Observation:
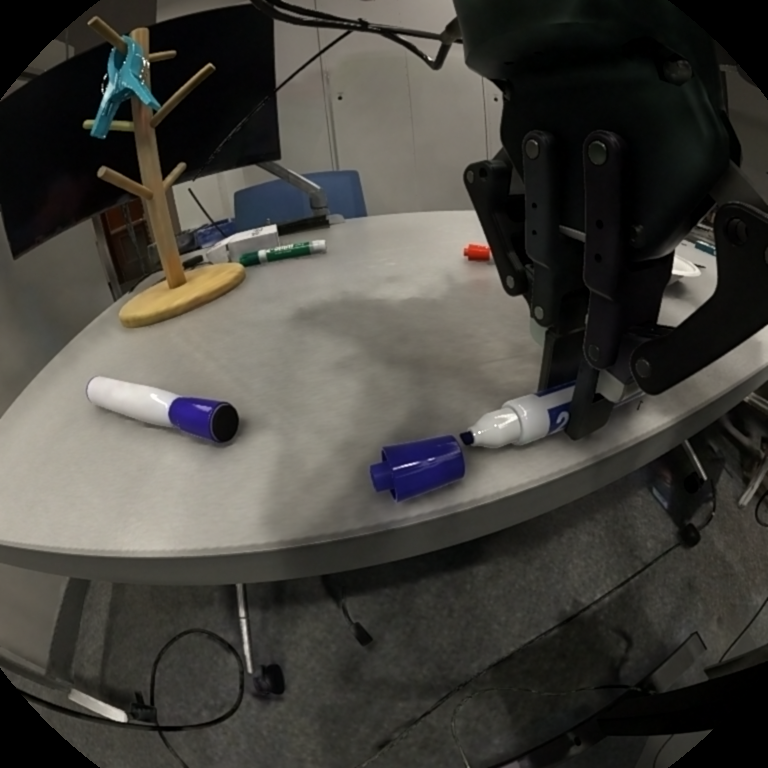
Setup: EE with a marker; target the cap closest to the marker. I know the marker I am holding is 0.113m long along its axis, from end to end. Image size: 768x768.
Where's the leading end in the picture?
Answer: (459, 439)
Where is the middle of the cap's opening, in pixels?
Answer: (455, 456)
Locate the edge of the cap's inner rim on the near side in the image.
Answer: (462, 455)
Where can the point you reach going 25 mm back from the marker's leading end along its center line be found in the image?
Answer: (518, 420)
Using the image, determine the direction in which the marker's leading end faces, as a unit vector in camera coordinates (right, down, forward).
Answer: [-0.96, 0.22, -0.17]
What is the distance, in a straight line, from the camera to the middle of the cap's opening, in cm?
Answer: 11.0 cm
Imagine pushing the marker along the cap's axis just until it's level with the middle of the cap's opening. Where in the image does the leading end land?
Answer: (447, 442)
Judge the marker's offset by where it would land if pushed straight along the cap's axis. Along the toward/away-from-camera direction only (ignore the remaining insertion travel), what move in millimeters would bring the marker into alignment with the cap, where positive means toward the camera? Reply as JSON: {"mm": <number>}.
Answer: {"mm": 4.0}
